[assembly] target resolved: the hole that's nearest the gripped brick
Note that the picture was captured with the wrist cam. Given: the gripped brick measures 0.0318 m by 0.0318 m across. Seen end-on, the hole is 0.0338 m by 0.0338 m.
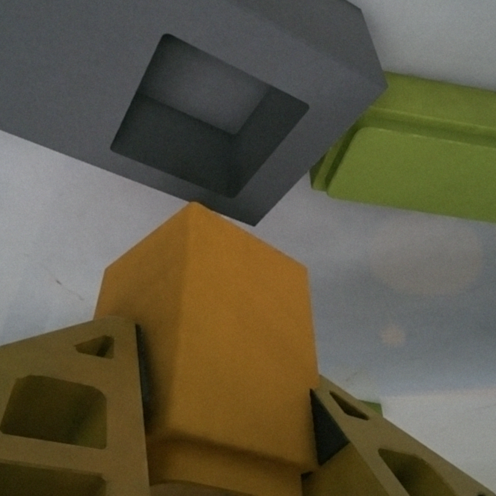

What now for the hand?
Turn the gripped brick 13.2 degrees anticlockwise, as seen from its tail end. Move the gripped brick 2.7 mm to the left and 17.7 mm toward the viewer. Then push it straight in.
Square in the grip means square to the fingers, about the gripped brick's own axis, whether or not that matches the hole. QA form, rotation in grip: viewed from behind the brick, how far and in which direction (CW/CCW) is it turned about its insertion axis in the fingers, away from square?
12.8° CW
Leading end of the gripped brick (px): (204, 268)
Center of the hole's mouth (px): (204, 129)
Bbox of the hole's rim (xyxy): [108, 30, 312, 199]
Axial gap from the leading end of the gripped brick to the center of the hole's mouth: 25.2 mm
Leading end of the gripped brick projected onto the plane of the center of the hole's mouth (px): (210, 185)
